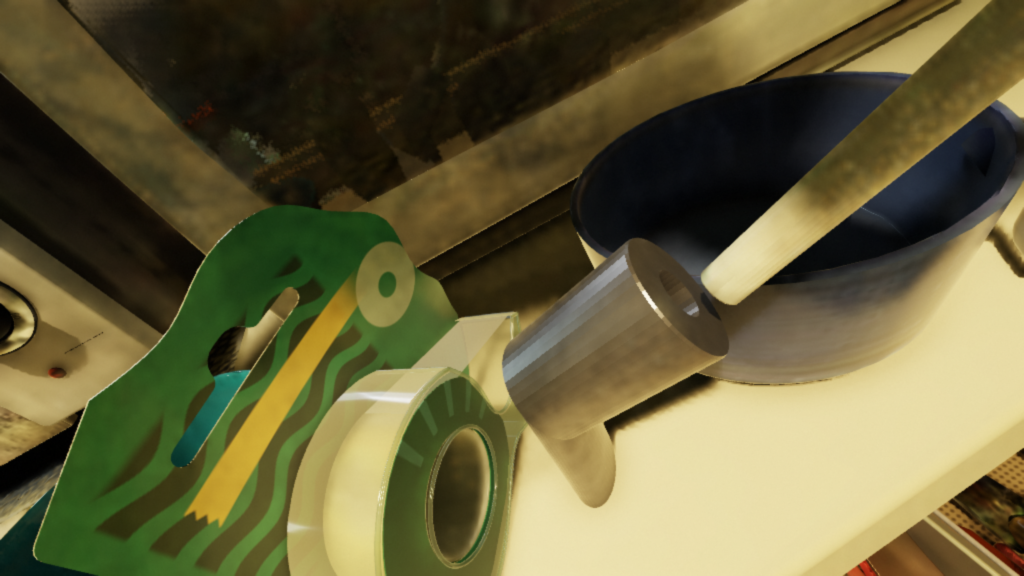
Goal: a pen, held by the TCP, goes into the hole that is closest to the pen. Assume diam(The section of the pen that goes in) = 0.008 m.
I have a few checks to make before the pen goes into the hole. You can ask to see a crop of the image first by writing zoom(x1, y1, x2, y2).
zoom(620, 110, 940, 430)
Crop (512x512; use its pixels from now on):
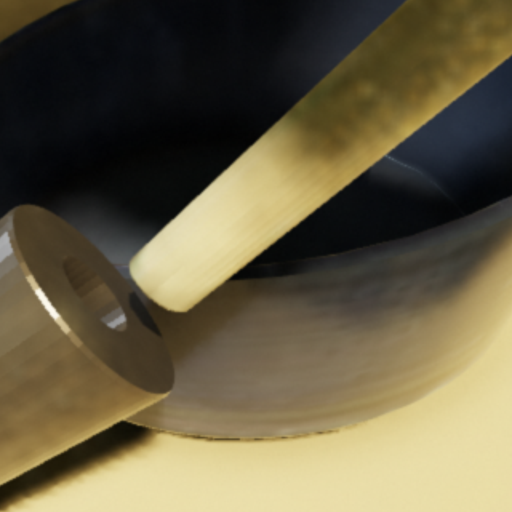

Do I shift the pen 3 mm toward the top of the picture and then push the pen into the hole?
No. Swing the pen's rear end 7 degrees toward the bottom of the picture and 13 degrees to the far side, pivoting on its leading end. Then make that move, and push it straight in.

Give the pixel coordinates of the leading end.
(157, 285)

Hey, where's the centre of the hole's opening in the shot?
(94, 292)

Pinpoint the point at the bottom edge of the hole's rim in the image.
(124, 330)

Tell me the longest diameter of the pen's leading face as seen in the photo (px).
76

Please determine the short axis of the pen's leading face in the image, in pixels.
34

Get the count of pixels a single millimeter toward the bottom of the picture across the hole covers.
8.8

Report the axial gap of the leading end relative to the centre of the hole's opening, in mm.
6

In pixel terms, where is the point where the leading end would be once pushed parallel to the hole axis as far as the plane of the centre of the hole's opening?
(113, 314)

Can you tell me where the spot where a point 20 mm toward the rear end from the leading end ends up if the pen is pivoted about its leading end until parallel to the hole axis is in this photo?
(345, 163)
